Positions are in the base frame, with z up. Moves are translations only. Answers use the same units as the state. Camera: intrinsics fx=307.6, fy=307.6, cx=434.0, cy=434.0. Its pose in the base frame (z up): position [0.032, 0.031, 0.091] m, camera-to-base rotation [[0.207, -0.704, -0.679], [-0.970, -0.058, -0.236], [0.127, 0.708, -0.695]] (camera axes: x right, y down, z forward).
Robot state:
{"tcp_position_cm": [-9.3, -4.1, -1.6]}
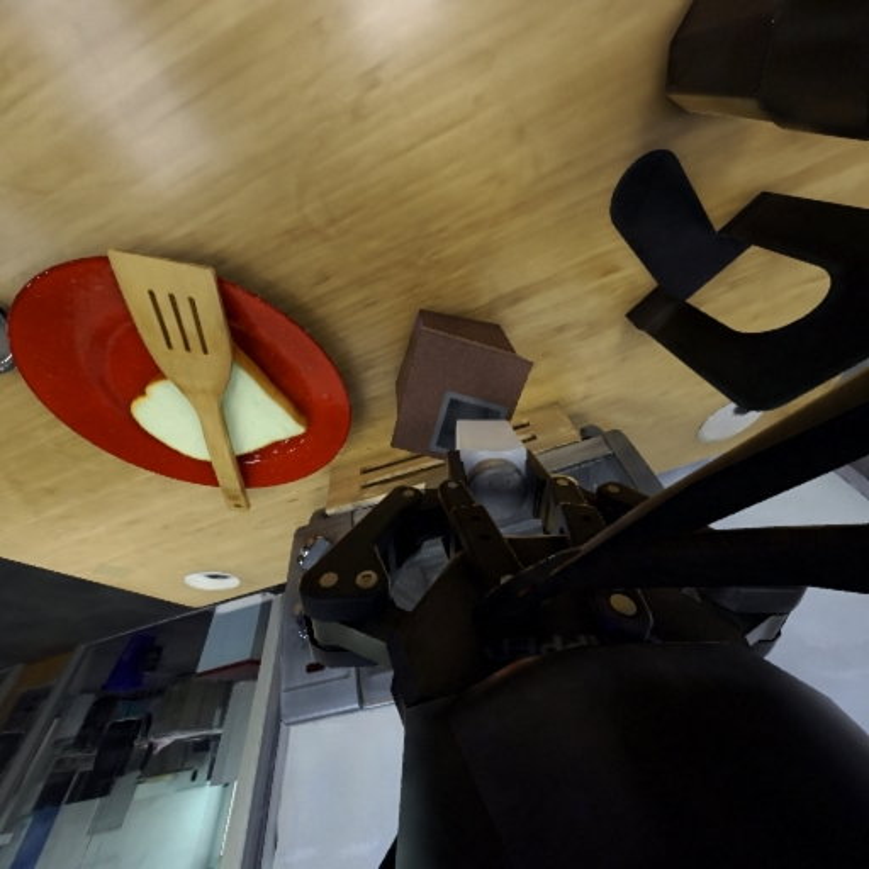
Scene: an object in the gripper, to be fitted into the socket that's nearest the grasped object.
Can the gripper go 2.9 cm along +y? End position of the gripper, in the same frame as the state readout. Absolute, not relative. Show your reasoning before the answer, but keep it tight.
Now at [-9.3, -4.1, -1.6]
Move by [0.0, 2.9, 0.0]
x: -9.3 + 0.0 = -9.3
y: -4.1 + 2.9 = -1.2
z: -1.6 + 0.0 = -1.6
=> [-9.3, -1.2, -1.6]
